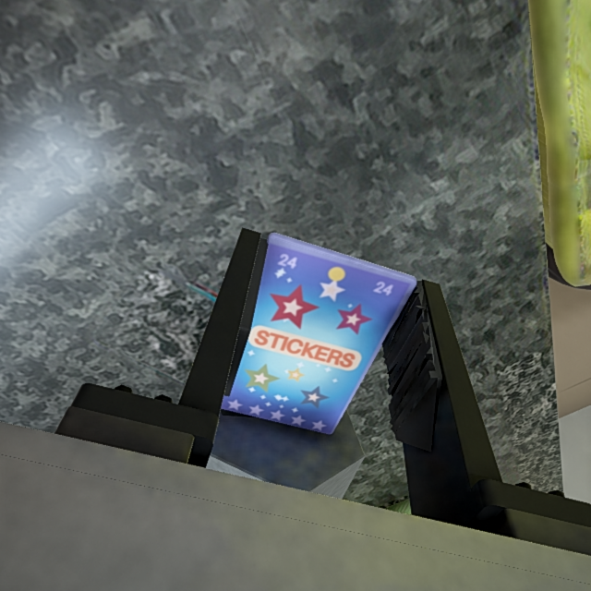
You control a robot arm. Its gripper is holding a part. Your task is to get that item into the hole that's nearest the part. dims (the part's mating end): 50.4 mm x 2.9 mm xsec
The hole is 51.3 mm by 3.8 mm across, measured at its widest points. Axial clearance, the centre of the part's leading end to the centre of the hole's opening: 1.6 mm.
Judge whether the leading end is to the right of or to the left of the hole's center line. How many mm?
Left, 0.6 mm
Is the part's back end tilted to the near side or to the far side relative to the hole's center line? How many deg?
Near side, 5 degrees
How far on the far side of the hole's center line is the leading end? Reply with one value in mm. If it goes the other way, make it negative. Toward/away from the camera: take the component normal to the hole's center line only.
-5.4
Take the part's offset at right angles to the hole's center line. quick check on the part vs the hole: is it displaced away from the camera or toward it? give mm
toward the camera, 5.4 mm
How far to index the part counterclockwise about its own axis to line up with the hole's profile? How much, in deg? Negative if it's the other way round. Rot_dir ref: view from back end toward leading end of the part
+15
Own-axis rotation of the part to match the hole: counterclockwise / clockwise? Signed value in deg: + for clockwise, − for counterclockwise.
-15
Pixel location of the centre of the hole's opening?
(279, 415)
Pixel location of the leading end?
(275, 420)
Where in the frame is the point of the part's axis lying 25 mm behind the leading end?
(292, 380)
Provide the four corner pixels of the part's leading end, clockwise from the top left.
(221, 404), (329, 430), (328, 436), (220, 409)
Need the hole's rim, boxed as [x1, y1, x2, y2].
[220, 409, 333, 421]
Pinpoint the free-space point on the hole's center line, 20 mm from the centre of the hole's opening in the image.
(292, 381)
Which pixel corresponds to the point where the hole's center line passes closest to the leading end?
(280, 412)
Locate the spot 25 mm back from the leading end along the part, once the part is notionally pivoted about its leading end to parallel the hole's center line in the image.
(293, 376)
